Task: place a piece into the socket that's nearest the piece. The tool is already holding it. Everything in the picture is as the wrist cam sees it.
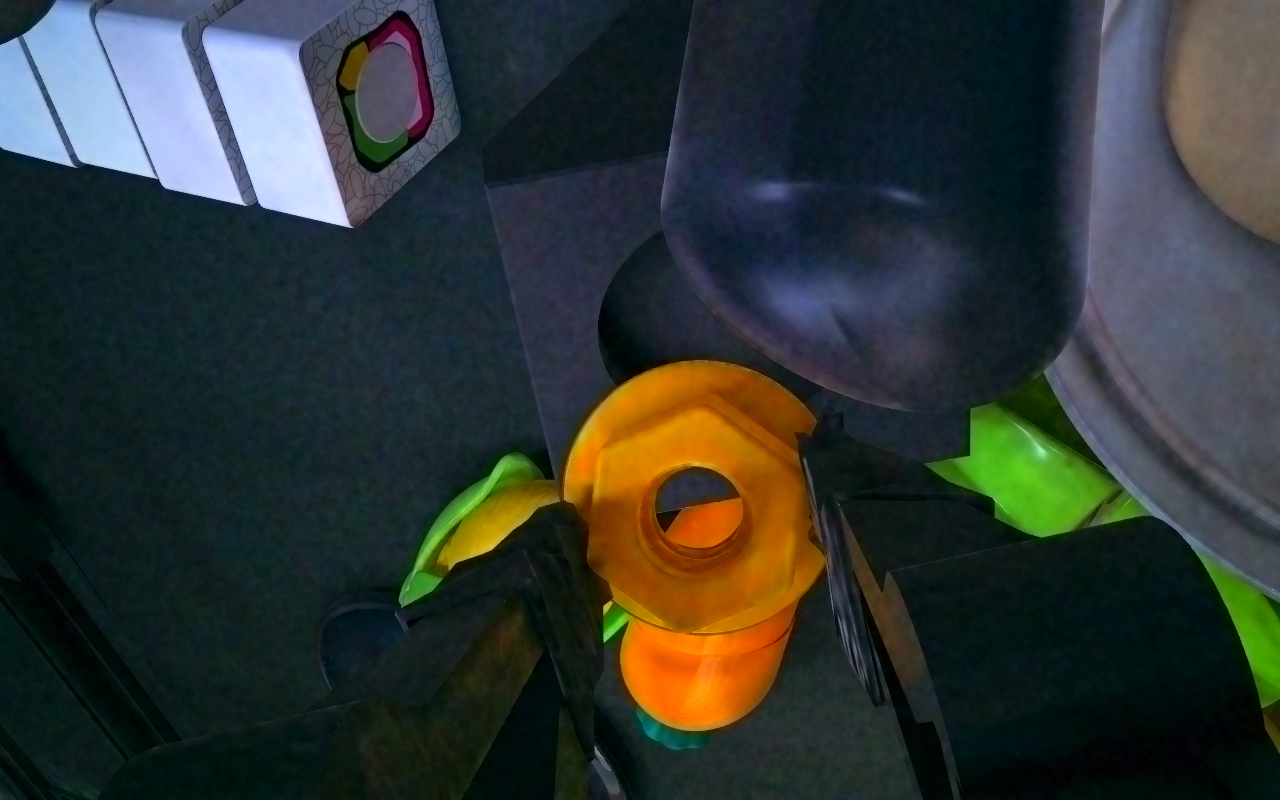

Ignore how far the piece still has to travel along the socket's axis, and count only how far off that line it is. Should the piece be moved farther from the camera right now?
No
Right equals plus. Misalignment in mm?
-9 mm
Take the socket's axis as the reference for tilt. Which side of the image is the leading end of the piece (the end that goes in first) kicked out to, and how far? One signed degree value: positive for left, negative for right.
-5°
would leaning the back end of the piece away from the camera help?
yes
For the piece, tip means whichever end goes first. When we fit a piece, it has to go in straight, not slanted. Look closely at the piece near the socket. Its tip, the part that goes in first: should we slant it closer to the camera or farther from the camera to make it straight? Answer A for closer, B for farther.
A
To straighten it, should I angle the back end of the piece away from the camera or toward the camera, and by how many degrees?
Away from the camera, 31 degrees
